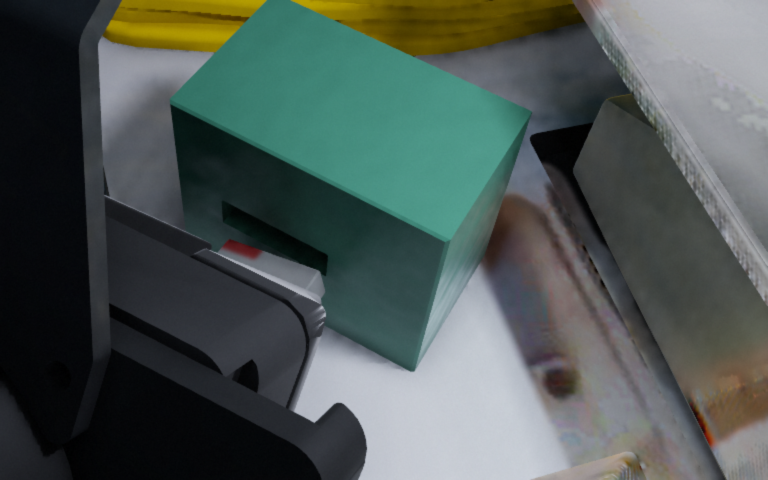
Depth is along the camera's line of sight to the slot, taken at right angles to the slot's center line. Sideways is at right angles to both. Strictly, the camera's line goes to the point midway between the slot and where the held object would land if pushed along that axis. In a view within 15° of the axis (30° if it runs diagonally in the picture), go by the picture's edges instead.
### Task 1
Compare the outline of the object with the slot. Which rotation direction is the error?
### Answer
Counterclockwise

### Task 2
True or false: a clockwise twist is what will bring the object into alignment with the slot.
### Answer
True

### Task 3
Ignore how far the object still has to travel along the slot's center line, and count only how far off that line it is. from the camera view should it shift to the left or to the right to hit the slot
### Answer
to the left

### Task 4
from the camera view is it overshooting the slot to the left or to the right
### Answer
to the right

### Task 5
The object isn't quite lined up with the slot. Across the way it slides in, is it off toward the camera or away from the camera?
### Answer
away

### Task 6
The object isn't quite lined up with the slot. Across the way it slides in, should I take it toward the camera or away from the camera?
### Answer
toward

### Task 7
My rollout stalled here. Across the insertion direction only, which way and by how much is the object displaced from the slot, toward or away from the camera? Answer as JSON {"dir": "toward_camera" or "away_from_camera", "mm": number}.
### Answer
{"dir": "away_from_camera", "mm": 3.6}
